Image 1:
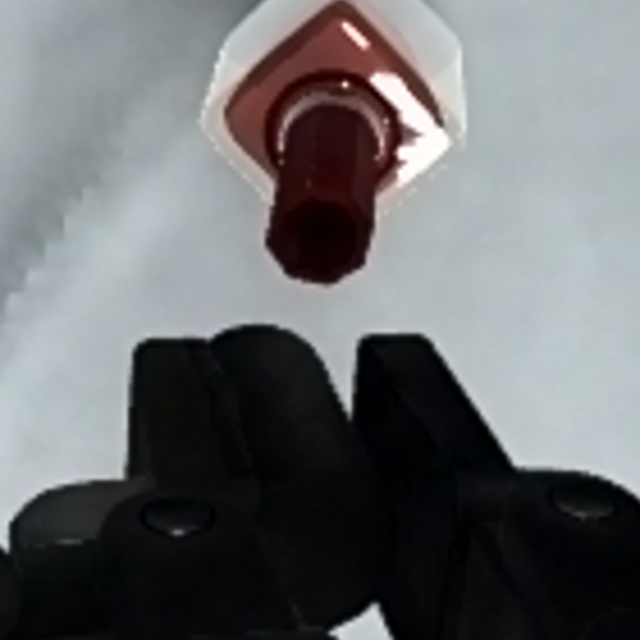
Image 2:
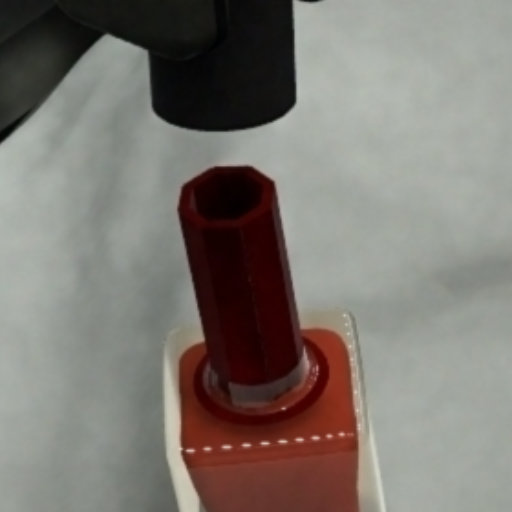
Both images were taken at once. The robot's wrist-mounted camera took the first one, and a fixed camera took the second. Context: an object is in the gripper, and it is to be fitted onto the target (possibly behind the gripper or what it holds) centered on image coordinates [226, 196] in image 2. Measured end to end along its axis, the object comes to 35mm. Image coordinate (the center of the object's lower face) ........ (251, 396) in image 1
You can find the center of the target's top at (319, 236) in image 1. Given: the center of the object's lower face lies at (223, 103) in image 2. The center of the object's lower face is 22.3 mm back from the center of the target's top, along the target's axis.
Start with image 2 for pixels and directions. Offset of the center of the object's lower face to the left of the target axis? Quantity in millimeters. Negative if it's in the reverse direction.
-2
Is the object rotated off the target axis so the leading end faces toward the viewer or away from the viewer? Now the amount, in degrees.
Toward, 14°
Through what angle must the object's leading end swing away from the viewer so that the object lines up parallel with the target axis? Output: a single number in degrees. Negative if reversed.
14
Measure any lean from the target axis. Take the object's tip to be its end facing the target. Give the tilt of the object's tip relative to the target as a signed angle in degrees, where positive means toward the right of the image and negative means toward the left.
-7°
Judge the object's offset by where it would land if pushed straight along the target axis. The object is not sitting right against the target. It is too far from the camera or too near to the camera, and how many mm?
Too near to the camera, by 10 mm.
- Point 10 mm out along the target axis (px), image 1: (313, 274)
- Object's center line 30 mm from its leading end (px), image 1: (302, 532)
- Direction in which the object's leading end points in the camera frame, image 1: [0.01, -0.25, 0.97]
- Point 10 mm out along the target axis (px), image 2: (214, 135)
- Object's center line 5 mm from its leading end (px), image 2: (221, 63)
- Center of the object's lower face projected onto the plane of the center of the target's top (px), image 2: (250, 245)
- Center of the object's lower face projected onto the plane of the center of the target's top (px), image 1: (269, 302)
